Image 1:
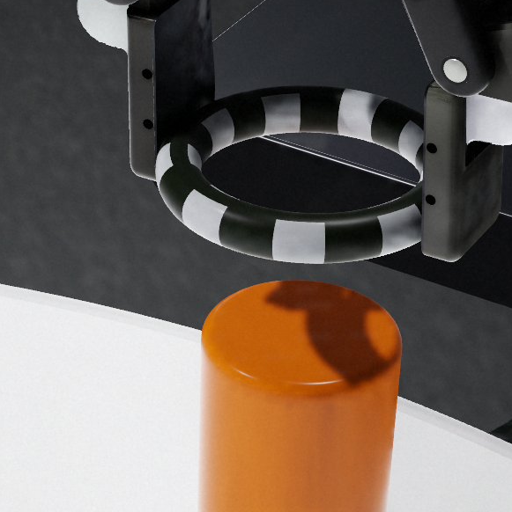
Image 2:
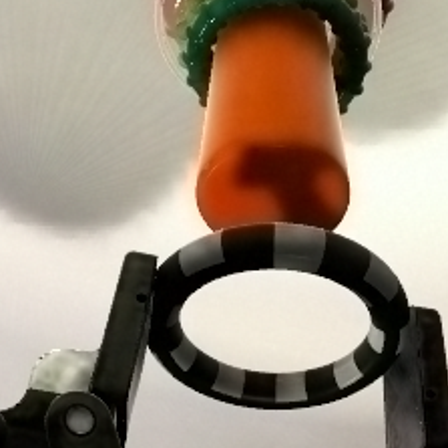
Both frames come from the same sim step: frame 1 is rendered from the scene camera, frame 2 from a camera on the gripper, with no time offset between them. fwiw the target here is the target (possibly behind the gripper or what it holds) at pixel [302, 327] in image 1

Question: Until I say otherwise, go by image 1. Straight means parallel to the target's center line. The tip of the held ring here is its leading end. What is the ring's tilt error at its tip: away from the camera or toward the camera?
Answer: The tip is off by 1.6° toward the camera.
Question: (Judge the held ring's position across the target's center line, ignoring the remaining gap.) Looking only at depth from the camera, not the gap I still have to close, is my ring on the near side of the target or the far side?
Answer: It's on the near side.
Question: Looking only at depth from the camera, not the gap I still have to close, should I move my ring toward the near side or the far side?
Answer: Toward the far side.
